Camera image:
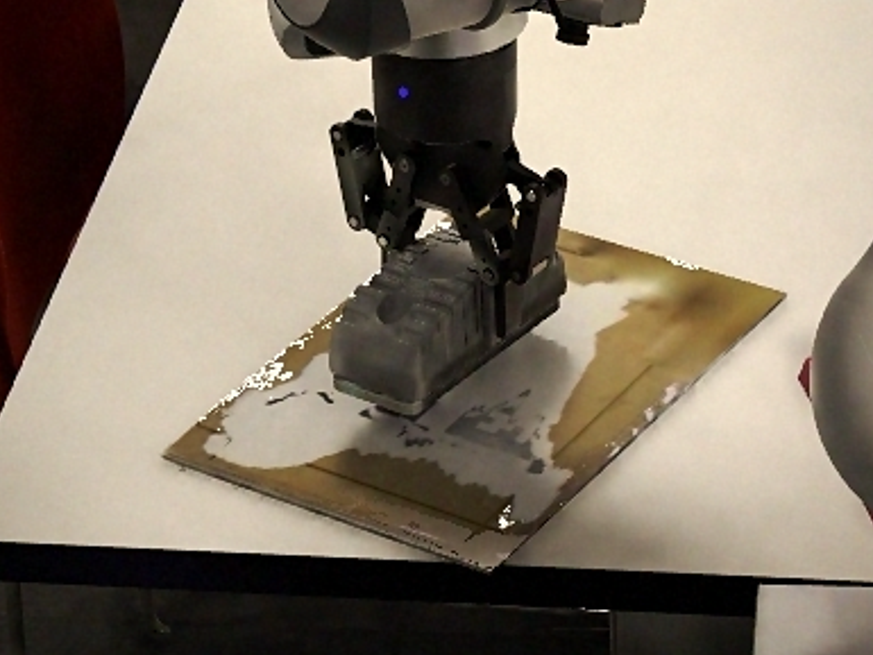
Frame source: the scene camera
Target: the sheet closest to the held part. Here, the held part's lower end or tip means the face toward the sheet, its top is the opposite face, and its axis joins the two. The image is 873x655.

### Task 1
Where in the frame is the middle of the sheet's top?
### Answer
(480, 371)

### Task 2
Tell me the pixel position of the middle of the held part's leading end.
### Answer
(448, 346)

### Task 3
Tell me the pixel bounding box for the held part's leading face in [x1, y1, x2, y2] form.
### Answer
[328, 279, 564, 418]

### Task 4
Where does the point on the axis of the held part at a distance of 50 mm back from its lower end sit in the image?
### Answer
(446, 265)

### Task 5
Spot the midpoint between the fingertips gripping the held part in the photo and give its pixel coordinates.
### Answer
(452, 325)

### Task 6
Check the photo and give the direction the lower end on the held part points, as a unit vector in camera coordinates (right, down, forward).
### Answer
[0.02, 0.88, 0.48]

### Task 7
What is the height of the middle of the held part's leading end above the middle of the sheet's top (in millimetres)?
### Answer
19.5 mm

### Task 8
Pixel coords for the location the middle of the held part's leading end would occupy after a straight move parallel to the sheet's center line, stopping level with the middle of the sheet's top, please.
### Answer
(450, 377)

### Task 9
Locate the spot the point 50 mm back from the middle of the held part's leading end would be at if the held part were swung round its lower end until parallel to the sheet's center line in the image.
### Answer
(443, 267)

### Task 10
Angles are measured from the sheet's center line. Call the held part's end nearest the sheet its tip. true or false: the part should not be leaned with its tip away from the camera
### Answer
false

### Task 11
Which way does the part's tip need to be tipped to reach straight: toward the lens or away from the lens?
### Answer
Away from the lens, by 3.2°.

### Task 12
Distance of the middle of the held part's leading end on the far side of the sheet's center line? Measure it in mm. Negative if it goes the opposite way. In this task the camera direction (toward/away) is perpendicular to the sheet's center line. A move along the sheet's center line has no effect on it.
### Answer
-3.7
